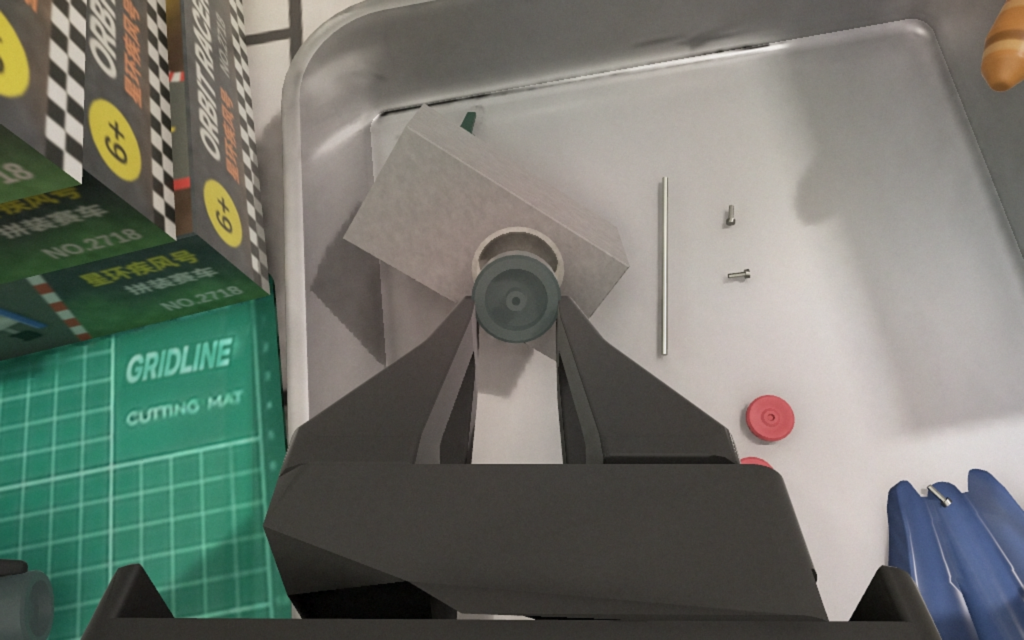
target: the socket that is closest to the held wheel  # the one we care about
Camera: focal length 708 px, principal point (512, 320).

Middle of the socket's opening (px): (517, 270)
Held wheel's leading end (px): (516, 292)
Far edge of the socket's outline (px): (516, 307)

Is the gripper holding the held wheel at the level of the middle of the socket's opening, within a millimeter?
No
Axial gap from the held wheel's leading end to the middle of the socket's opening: 14.2 mm
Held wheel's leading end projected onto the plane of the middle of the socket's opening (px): (517, 270)
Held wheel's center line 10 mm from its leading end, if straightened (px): (516, 309)

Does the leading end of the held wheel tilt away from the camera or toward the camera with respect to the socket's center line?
Away

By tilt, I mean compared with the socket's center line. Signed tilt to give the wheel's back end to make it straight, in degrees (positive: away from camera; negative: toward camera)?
+15°

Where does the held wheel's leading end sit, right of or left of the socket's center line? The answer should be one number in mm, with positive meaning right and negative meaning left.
0.0

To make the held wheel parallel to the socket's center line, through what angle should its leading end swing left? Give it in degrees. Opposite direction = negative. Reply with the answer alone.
1
